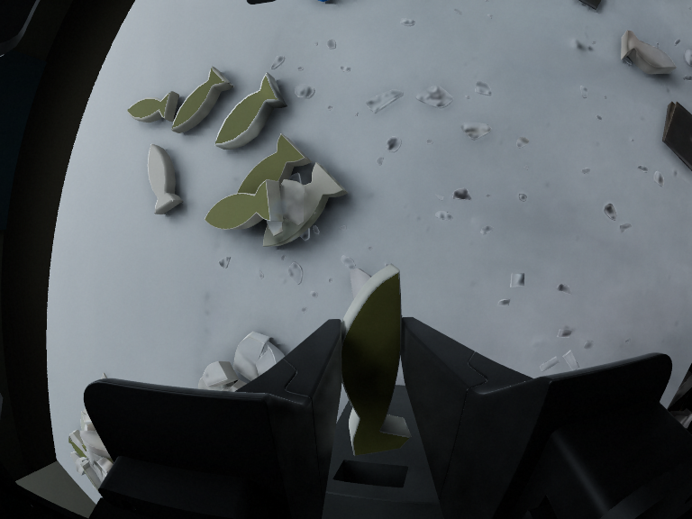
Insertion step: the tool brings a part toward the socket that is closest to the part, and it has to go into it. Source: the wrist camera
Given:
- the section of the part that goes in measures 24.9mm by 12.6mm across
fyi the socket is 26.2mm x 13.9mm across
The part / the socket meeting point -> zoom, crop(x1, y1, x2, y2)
crop(220, 169, 570, 519)
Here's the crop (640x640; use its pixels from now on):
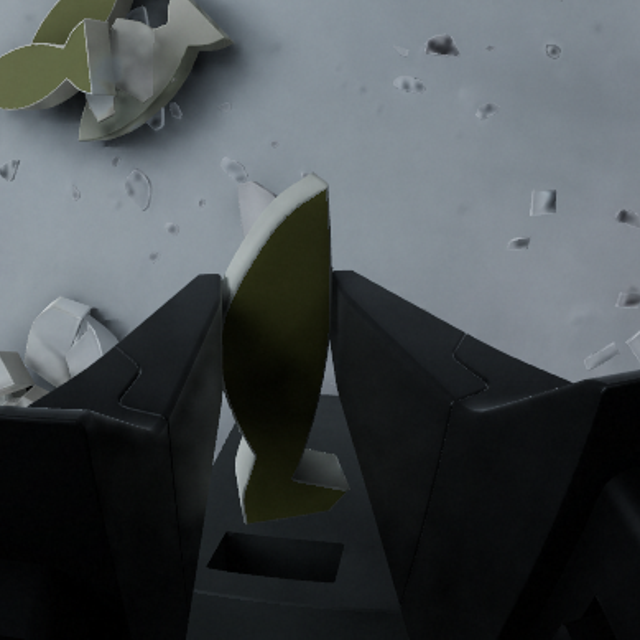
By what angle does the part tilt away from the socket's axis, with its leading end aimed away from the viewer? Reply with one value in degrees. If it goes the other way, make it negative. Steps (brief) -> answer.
Leading end at (282, 502)
50 mm back along its center line: (286, 253)
If it were straight, that would be at (289, 251)
The difference has a component of 2.1 px toward the viewer
At about 1.09 px/mm, that's 2.1 / 1.09 = 1.9 mm
Its back end leans asin(1.9 / 50) = 2° that way, so its leading end points away from the viewer
Final answer: +2
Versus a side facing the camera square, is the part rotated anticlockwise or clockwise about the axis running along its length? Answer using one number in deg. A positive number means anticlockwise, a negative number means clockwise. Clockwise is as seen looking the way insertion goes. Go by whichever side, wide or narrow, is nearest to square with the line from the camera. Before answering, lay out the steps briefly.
Across its leading end, its midline runs from (238, 507) to (324, 496)
Square to the camera, that would run from (238, 501) to (326, 502)
So it's rolled about 14° anticlockwise
Final answer: +14
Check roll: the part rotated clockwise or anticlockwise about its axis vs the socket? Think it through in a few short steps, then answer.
Across its leading end, its midline runs from (238, 507) to (324, 496)
Matched to the socket, that would run from (239, 498) to (326, 505)
So it's rolled about 22° anticlockwise
Final answer: anticlockwise
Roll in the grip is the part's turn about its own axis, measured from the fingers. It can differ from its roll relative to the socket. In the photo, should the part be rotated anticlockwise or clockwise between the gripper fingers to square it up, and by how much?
It should be rotated 8° clockwise between the fingers.
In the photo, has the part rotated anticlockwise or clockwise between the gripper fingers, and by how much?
It has rotated 8° anticlockwise between the fingers.
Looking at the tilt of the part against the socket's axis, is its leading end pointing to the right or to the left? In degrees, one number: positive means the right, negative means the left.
+1
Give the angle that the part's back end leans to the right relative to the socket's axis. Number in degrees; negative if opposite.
-1
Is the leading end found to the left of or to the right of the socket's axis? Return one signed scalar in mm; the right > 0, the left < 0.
+0.6
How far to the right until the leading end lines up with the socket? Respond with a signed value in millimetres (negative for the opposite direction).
-0.6
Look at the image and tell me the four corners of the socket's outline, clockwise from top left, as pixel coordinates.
(222, 530), (343, 542), (338, 583), (206, 568)
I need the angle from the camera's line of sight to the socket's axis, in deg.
52
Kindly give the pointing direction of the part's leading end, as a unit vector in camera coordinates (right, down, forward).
[0.01, 1.00, 0.08]
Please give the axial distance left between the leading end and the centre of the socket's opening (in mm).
14.1
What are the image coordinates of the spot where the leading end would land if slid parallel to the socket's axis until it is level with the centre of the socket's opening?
(280, 557)
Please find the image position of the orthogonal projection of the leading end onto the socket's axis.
(279, 501)
